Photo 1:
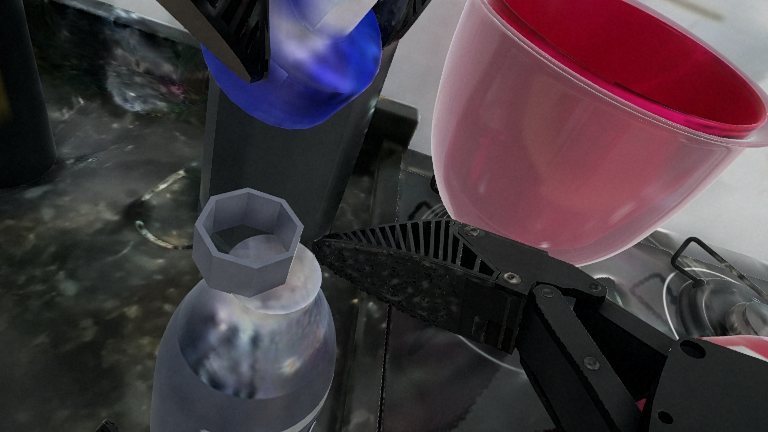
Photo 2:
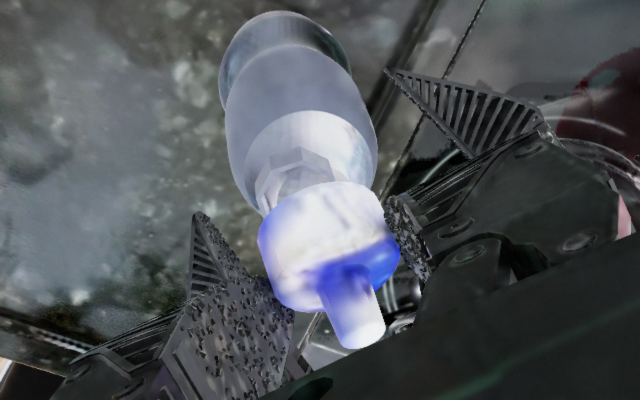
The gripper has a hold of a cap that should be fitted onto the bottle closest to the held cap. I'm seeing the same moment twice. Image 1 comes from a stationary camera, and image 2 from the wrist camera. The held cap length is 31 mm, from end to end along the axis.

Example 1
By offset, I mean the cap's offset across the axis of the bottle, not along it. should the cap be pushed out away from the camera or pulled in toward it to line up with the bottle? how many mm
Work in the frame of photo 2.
pushed out away from the camera, 9.4 mm
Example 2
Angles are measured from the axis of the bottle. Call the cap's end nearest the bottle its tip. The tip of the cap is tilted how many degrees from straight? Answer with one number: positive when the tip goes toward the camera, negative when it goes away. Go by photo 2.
+29°
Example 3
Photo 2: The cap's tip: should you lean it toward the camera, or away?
away
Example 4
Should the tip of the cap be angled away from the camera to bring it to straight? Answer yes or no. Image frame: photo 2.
yes
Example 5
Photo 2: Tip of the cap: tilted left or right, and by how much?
Left by 7°
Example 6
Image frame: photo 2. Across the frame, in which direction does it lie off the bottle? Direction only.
right
